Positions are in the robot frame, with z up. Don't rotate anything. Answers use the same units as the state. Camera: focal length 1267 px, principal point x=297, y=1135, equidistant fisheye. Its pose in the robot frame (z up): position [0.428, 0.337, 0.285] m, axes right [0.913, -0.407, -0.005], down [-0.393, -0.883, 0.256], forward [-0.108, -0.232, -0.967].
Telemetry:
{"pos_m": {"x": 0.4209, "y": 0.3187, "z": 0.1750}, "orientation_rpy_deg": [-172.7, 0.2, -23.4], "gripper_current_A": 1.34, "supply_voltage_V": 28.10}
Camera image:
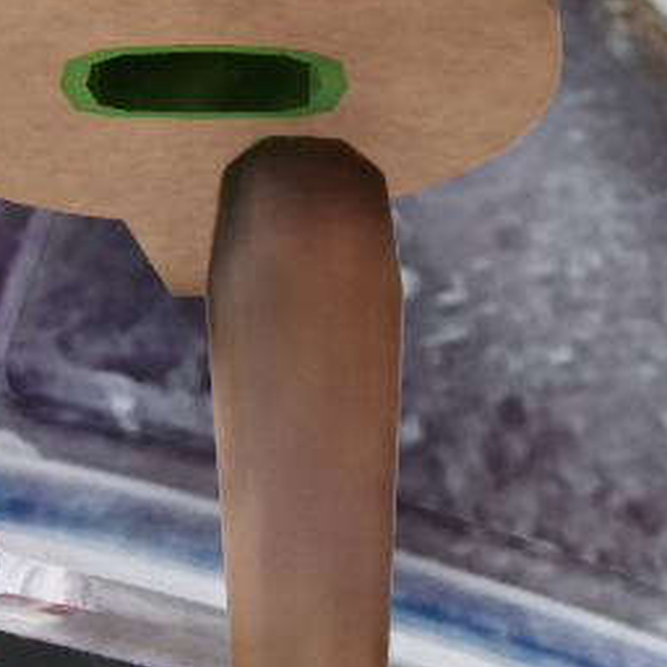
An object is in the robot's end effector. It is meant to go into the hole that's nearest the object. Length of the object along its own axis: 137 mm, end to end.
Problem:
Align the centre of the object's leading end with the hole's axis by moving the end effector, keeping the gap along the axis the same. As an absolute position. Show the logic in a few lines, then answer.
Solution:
Now at {"x": 0.4209, "y": 0.3187, "z": 0.1750}
Move by {"x": -0.0098, "y": 0.0043, "z": -0.0007}
x: 0.4209 - 0.0098 = 0.4111
y: 0.3187 + 0.0043 = 0.3230
z: 0.1750 - 0.0007 = 0.1743
Answer: {"x": 0.4111, "y": 0.3230, "z": 0.1743}
